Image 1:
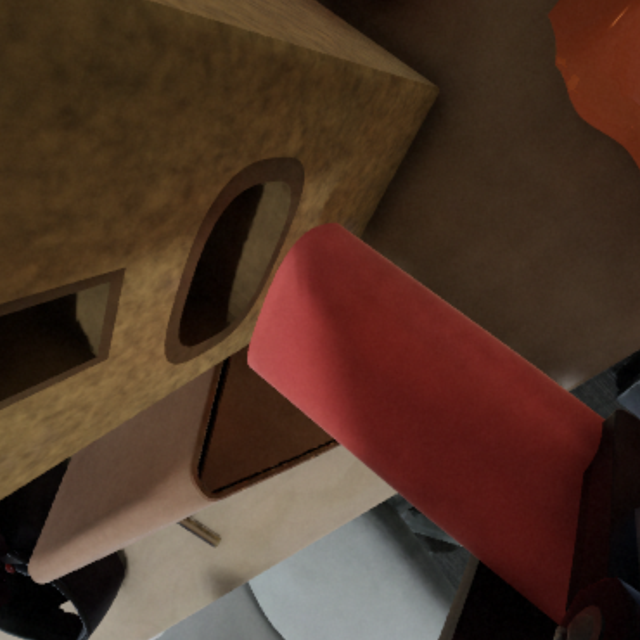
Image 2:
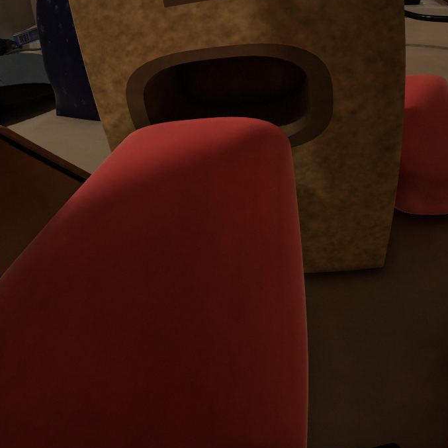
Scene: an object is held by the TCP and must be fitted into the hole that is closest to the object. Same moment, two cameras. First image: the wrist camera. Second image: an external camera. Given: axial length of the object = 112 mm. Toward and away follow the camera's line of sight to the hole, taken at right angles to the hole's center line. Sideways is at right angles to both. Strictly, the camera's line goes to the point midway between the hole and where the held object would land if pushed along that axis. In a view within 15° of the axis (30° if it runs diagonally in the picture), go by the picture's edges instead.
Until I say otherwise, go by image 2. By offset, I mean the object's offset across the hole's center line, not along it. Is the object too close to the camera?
No.

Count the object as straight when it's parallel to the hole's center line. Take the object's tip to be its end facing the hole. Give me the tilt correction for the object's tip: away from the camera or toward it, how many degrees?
Toward the camera, 6°
